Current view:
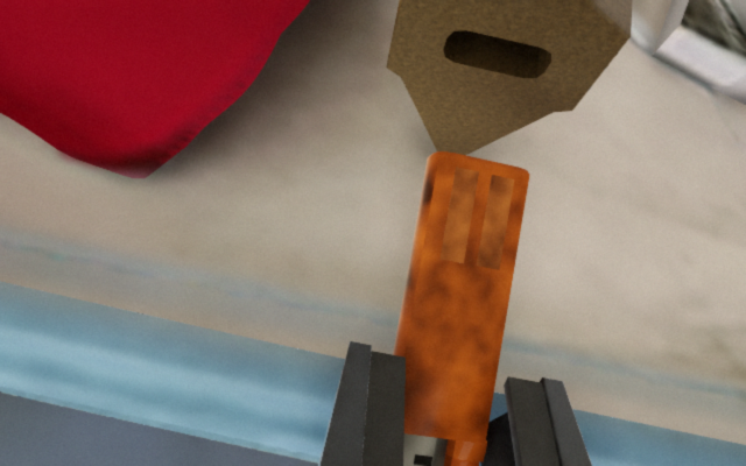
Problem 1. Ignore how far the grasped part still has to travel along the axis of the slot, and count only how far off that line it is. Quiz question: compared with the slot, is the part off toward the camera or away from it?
Away from it
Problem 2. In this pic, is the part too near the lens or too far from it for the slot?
Too far
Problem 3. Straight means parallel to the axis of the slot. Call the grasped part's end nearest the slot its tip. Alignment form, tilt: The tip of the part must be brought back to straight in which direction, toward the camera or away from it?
The tip must be brought back 18° away from the camera.
